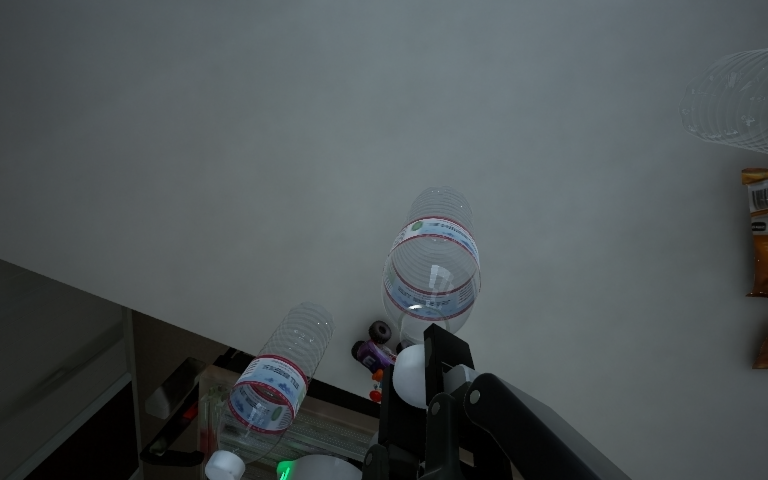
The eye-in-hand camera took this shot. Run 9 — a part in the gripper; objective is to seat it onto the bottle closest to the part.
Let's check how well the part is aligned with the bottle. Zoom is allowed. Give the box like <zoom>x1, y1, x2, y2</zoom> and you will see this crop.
<zoom>370, 300, 490, 420</zoom>
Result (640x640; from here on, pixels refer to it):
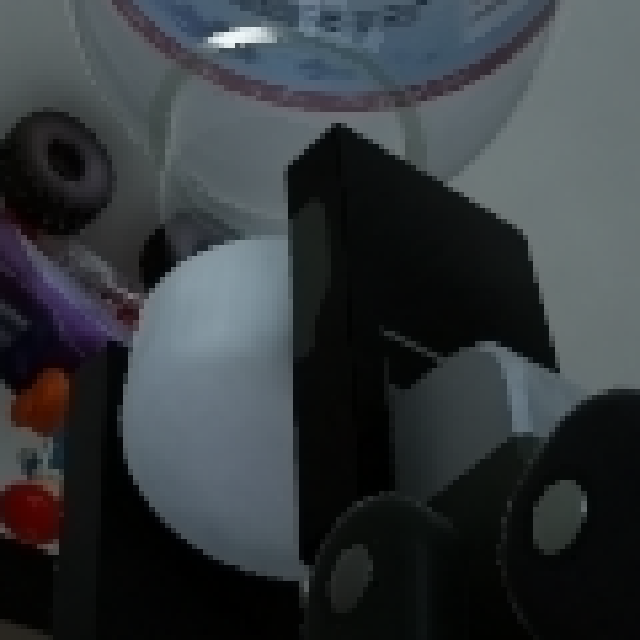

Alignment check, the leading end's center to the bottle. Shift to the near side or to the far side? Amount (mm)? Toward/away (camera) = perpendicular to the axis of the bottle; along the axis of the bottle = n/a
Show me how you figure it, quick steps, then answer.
Leading end at (295, 363), bottle at (275, 214)
Gap along the axis ≈ 15.2 mm
Pushed straight on, it lands at (308, 243)
Its miss has a component of 23.2 px to the far side
Scale that way ≈ 8.23 px/mm
Offset = 23.2 / 8.23 = 2.8 mm
Answer: 2.8 mm to the near side

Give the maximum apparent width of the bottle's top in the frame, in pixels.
242

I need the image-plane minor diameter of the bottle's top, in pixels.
184

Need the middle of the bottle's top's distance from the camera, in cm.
18.0 cm

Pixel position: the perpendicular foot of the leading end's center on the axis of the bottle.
(259, 332)

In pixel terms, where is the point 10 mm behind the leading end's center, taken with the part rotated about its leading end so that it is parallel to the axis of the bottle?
(285, 453)
